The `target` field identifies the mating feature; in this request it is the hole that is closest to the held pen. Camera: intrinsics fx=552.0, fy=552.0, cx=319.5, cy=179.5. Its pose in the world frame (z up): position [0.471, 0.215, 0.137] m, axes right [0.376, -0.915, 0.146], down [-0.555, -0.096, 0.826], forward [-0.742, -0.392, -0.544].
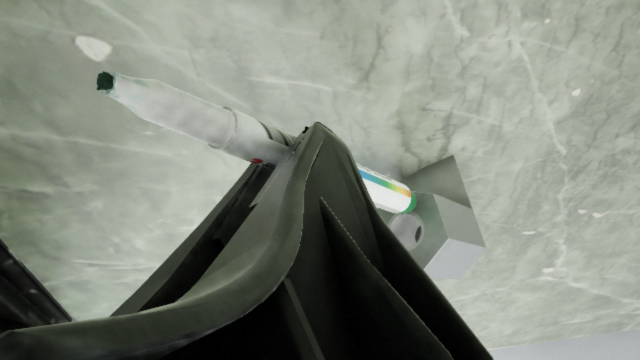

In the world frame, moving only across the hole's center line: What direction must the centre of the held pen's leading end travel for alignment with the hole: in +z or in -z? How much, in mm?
9 mm +z
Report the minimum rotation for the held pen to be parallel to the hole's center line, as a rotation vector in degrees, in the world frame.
[0, 0, 2]
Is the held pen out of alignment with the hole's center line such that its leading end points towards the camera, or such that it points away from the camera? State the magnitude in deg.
1° away
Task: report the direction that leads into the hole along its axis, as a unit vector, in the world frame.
[-0.49, -0.85, -0.21]
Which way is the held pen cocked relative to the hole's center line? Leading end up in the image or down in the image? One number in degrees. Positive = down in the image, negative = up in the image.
+1
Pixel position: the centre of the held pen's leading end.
x=405, y=201
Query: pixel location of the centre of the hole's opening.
x=405, y=230
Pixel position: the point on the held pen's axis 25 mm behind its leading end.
x=375, y=189
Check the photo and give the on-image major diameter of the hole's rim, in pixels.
35
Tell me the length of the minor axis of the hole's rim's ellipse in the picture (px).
31
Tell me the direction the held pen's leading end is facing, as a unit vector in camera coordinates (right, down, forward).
[0.54, 0.20, 0.82]
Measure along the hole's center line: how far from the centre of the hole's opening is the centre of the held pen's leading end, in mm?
2 mm
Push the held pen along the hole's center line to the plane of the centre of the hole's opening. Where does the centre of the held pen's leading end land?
x=408, y=202
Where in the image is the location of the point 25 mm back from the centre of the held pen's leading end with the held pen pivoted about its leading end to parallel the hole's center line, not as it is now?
x=373, y=190
